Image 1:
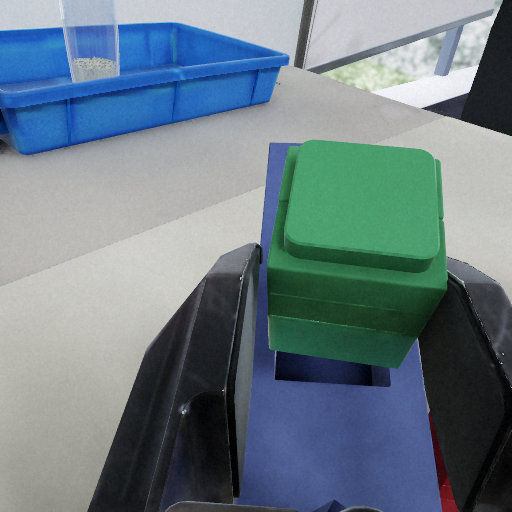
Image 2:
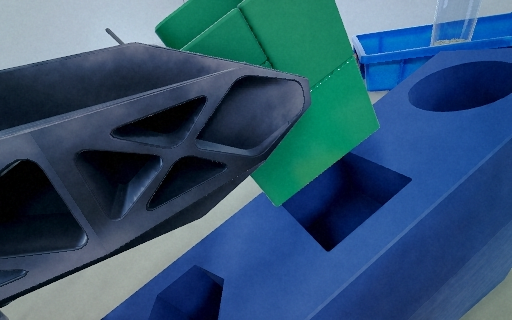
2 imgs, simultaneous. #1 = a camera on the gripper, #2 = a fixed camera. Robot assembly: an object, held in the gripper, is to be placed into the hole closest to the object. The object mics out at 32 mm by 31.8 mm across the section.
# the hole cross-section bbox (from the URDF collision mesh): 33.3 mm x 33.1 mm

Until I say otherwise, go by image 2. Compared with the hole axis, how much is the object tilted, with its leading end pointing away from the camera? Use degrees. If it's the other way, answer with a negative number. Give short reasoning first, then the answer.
If it were straight, the object would be seen about 58° from end-on
It's seen about 57° from end-on
Its rear end leans 58 - 57 = 1° closer to the camera, so its leading end points farther from the camera
Answer: 1
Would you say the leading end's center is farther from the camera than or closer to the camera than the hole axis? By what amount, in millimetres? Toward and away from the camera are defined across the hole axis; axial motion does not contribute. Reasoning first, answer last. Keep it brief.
Image 2: leading end at (298, 145), hole at (333, 189)
Image 1: leading end at (337, 302), hole at (330, 331)
Let g be the gap along the axis, d the offset away from image 2's camera, and s the offset to the right in image 2
s ≈ -3.5 mm
In image 2 it looks 15.5 mm out along the axis: 0.72 g + 0.7 d + 0.02 s = 15.5
In image 1 it looks 0.2 mm across the axis (right is positive): -0.98 d + 0.18 s = 0.2
Solving: g = 22.4 mm, d = -0.8 mm
Answer: 0.8 mm closer
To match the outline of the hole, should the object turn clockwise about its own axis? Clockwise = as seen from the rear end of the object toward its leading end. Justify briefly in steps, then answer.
Across its leading end, its midline runs from (255, 178) to (340, 112)
Matched to the hole, that would run from (257, 180) to (337, 111)
So it's rolled about 5° clockwise
Answer: no
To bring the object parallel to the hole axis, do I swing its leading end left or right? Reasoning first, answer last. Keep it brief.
Leading end at (298, 145)
30 mm back along its center line: (241, 52)
If it were straight, that would be at (248, 47)
The difference has a component of 7.9 px left
At about 4.36 px/mm, that's 7.9 / 4.36 = 1.8 mm
Its rear end leans asin(1.8 / 30) = 3° that way, so its leading end points right
Answer: left
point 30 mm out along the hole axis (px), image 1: (342, 275)
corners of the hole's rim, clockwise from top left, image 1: (278, 283), (381, 288), (391, 387), (273, 379)
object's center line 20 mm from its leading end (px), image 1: (347, 260)
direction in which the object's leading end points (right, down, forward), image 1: [0.04, 0.55, 0.83]
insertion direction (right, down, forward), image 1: [0.03, 0.60, 0.80]
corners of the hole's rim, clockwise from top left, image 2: (273, 196), (336, 146), (413, 179), (328, 253)
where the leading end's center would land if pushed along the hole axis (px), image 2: (324, 195)
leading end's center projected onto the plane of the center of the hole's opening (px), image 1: (329, 342)
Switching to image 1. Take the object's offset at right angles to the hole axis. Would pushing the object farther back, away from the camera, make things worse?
No
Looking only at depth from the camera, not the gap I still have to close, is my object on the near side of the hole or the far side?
It's on the near side.
